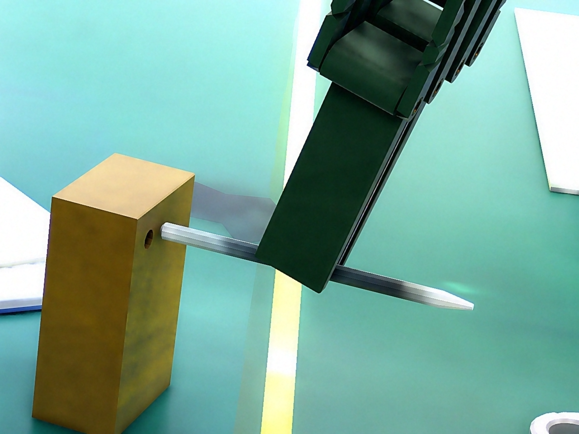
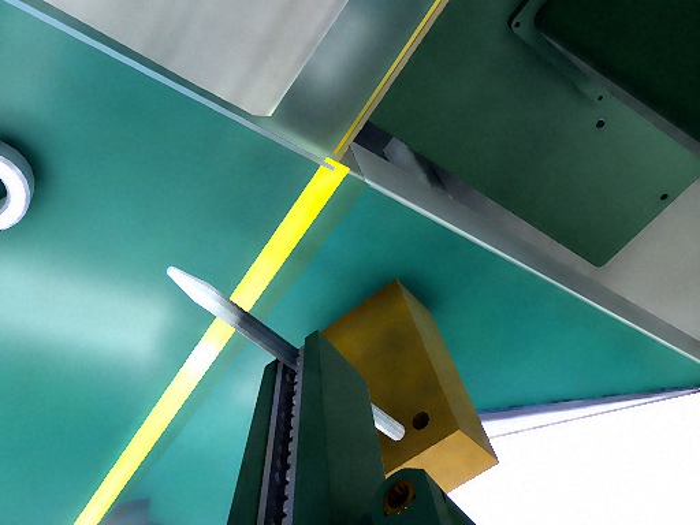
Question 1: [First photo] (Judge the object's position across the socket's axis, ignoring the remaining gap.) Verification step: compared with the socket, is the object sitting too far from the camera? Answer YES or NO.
YES
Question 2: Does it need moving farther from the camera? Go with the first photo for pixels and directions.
No.
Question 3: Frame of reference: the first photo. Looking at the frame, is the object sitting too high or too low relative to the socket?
Too high
